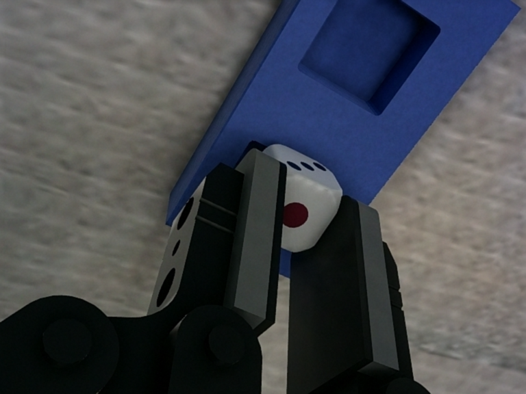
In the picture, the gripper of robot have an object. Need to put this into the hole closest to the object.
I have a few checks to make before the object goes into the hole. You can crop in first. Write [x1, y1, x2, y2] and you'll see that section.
[170, 40, 450, 320]
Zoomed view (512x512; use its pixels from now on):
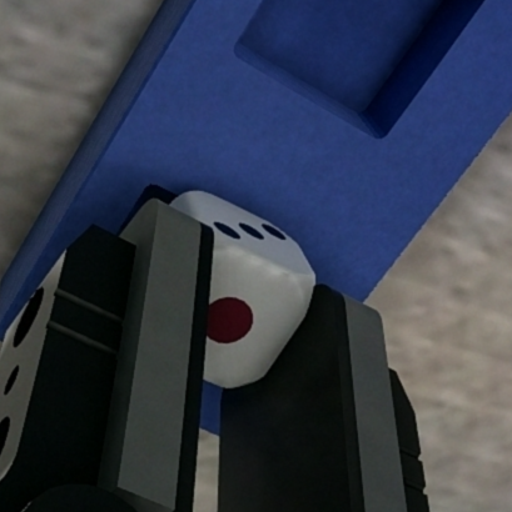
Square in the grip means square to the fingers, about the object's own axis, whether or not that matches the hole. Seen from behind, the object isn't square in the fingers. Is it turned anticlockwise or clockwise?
anticlockwise
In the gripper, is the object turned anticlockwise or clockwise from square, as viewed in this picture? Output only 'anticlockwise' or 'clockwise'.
anticlockwise
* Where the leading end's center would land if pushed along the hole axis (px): [205, 255]
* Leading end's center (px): [206, 259]
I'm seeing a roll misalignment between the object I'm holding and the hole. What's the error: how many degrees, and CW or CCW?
2.0° CCW
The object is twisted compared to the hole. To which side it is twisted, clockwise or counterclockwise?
Counterclockwise
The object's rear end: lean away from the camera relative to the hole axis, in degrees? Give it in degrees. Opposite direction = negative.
-2.9
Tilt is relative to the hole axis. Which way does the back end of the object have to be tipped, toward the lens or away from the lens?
Away from the lens
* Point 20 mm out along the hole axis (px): [196, 377]
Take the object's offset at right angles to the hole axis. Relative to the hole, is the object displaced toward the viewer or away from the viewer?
Toward the viewer
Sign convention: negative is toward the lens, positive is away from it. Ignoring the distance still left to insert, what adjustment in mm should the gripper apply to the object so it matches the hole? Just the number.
3.9
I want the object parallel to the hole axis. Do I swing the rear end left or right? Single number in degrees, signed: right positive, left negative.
-2.0
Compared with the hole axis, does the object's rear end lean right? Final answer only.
Yes
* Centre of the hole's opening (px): [180, 288]
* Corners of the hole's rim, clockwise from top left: [149, 180], [298, 257], [207, 383], [63, 318]
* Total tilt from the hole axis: 3.5°
